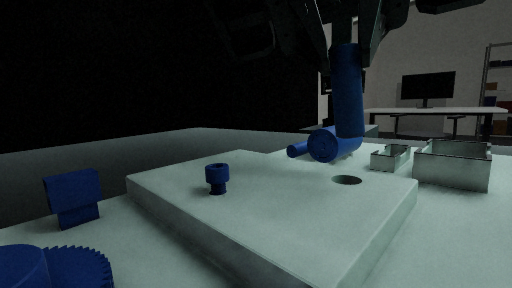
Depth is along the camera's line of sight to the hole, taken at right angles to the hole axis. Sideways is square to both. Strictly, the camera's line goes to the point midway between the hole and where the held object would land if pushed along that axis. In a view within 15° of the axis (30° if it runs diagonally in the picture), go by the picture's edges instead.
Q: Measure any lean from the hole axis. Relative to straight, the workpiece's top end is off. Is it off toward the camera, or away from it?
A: toward

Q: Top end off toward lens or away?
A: toward

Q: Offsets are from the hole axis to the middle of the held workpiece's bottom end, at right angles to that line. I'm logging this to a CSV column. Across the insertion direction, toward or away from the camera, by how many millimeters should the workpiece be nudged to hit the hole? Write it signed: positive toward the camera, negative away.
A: 6

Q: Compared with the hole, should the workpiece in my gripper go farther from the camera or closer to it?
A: It should go closer to the camera.

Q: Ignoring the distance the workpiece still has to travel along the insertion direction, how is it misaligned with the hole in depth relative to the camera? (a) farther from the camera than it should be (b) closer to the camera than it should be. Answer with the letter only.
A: a

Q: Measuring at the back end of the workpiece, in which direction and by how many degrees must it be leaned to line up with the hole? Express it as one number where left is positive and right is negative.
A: -6°

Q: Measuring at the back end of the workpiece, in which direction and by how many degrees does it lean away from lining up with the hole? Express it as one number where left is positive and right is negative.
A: +6°

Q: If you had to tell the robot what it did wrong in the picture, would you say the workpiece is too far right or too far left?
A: I'd say it's too far right.
